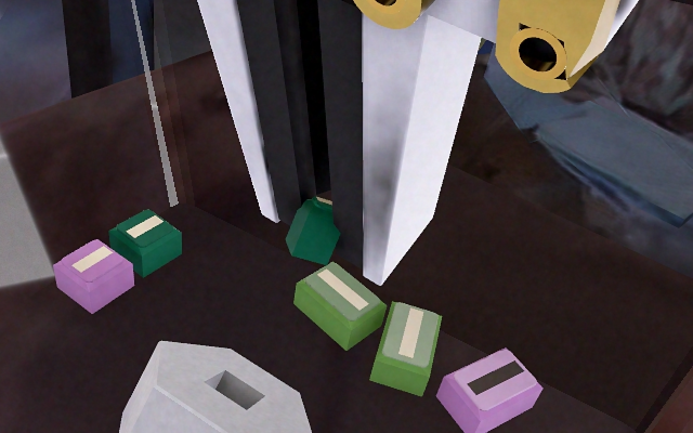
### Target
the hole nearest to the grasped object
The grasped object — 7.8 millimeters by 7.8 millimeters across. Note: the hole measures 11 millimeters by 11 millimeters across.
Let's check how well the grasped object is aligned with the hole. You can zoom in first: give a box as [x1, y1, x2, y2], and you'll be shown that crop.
[100, 80, 450, 430]
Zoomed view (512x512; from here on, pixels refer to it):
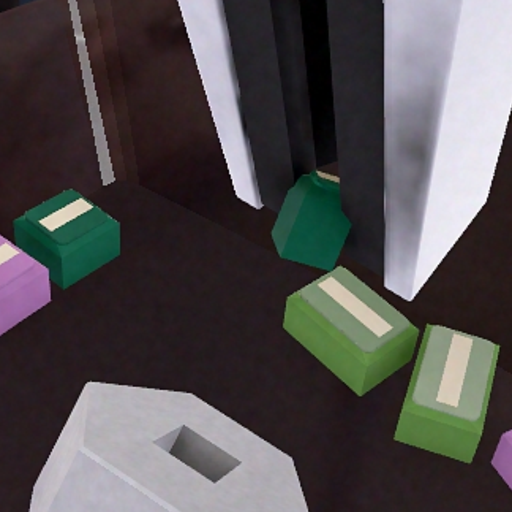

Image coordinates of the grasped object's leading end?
[300, 252]

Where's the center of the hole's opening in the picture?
[198, 452]

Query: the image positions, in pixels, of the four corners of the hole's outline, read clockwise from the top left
[151, 442], [183, 424], [242, 462], [214, 483]

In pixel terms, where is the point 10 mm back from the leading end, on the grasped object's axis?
[326, 189]

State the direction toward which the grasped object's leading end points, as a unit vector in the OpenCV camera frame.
[-0.38, 0.89, 0.27]

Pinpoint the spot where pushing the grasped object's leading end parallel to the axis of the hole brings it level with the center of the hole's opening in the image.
[194, 456]

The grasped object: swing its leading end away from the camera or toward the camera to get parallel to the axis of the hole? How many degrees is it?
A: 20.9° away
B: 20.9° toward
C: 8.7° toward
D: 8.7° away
C

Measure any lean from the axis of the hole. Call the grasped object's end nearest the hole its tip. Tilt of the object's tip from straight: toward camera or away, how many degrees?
Away, 8.7°

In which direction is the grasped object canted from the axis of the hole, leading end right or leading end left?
Right

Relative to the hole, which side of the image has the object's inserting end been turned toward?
Right

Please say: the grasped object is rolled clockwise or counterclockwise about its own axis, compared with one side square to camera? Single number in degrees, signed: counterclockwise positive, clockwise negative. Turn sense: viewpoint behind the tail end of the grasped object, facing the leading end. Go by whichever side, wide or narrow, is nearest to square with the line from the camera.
+19.5

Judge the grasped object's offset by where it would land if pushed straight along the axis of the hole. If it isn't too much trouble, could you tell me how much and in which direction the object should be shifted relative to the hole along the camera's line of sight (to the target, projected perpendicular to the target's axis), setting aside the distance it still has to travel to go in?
2 mm away from the camera

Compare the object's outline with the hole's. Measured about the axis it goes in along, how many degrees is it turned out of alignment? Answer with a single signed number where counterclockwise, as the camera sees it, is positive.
+34.6 degrees

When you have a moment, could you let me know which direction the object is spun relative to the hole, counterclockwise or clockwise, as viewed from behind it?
Counterclockwise
